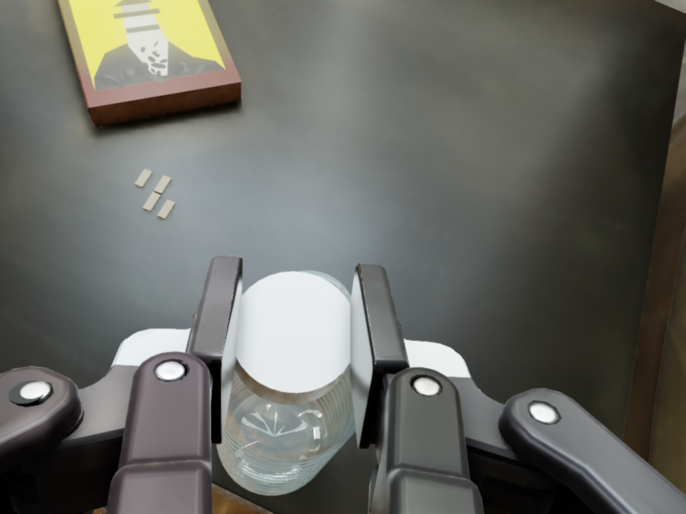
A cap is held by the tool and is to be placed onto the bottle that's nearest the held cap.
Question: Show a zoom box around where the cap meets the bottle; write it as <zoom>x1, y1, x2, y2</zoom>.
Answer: <zoom>70, 174, 410, 514</zoom>
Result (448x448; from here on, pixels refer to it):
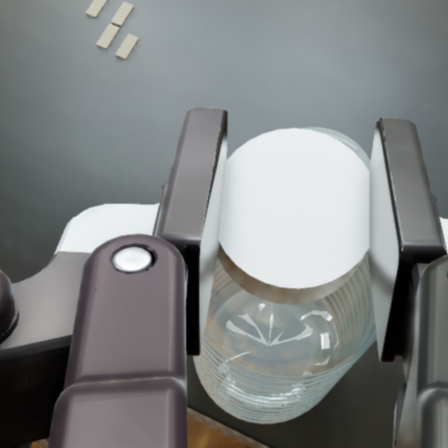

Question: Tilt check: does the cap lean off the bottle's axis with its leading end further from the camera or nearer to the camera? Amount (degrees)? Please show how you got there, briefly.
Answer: If it were straight, the cap would be seen about 19° from end-on
It's seen about 19° from end-on
Its tail end leans 19 - 19 = 0°
So: 0°

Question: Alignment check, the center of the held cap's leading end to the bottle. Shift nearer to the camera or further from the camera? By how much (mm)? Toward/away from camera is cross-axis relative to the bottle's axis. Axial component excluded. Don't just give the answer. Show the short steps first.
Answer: Leading end at [291, 225], bottle at [316, 181]
Gap along the axis ≈ 7.8 mm
Pushed straight on, it lands at [288, 238]
Its miss has a component of 62.4 px nearer to the camera
Scale that way ≈ 4.68 px/mm
Offset = 62.4 / 4.68 = 13.3 mm
So: further, 13.3 mm
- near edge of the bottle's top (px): [302, 239]
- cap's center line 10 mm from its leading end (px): [295, 208]
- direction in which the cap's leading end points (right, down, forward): [-0.15, 0.45, 0.88]
